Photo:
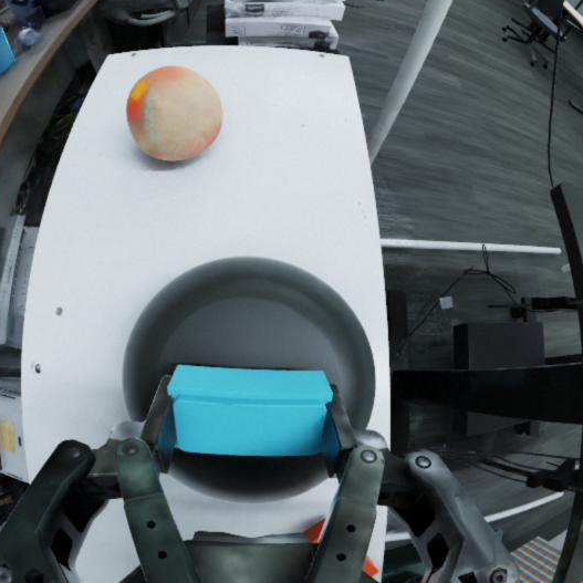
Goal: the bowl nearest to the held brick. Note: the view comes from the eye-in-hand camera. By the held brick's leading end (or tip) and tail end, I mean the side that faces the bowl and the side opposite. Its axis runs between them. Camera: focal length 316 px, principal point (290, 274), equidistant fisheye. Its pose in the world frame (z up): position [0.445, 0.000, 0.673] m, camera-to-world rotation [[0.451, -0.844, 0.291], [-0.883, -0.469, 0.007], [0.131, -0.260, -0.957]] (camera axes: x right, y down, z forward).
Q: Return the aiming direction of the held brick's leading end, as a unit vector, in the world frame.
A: [0.39, 0.20, -0.90]

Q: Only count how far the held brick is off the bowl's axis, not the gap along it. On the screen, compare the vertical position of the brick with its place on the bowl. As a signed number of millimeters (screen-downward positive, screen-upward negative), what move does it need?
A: -4.0 mm

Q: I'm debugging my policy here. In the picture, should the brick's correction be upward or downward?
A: Upward

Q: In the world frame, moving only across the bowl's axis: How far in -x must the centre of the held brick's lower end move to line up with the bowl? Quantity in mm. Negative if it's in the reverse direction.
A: -3.3

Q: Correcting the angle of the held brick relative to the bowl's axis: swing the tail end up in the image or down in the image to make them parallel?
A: up
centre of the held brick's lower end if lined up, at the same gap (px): (248, 391)
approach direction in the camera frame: [-0.13, 0.26, 0.96]
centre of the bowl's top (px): (248, 389)
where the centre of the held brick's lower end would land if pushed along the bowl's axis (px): (249, 397)

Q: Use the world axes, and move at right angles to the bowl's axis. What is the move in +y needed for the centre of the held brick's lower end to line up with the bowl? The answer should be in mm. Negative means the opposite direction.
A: +2.2
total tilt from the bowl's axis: 26 degrees
